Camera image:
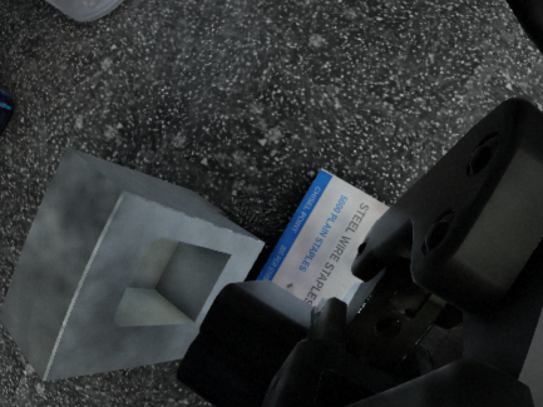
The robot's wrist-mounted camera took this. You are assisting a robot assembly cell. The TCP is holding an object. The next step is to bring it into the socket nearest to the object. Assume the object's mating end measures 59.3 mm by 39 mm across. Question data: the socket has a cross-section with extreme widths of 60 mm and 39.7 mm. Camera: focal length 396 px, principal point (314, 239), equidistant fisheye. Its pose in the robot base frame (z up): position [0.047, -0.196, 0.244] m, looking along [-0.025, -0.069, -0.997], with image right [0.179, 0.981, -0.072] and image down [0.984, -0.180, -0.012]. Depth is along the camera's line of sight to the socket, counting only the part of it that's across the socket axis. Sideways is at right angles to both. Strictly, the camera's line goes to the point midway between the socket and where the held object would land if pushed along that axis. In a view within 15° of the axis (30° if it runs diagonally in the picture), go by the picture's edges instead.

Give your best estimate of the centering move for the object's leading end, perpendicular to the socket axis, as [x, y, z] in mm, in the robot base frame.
[2.4, -0.3, -5.2]
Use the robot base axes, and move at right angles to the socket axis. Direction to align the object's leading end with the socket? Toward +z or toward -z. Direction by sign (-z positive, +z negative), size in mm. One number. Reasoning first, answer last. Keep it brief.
Move toward the bottom of the picture ≈ 0.1 mm, along [0.66, -0.67, 0.33]
Move away from the viewer ≈ 5.7 mm, along [0.41, -0.05, -0.91]
z: 0.1 × 0.33 + 5.7 × -0.91 = -5.2 mm
Final answer: 5.2
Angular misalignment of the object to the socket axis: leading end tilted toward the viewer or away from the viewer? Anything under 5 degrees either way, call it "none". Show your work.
Leading end at (223, 323)
20 mm back along its center line: (268, 351)
If it were straight, that would be at (265, 353)
The difference has a component of 2.4 px away from the viewer
At about 0.71 px/mm, that's 2.4 / 0.71 = 3.4 mm
Its back end leans asin(3.4 / 20) = 10° that way, so its leading end points toward the viewer
Final answer: Toward
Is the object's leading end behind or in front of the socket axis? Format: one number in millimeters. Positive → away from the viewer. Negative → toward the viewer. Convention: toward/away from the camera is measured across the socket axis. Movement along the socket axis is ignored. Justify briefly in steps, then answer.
Leading end at (223, 323), socket at (176, 286)
Gap along the axis ≈ 29.4 mm
Pushed straight in, it lands at (171, 281)
Its miss has a component of 7.2 px toward the viewer
Scale that way ≈ 1.26 px/mm
Offset = 7.2 / 1.26 = 5.7 mm
Final answer: -5.7
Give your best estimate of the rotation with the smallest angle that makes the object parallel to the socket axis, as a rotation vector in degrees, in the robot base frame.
[8, -7, 0]
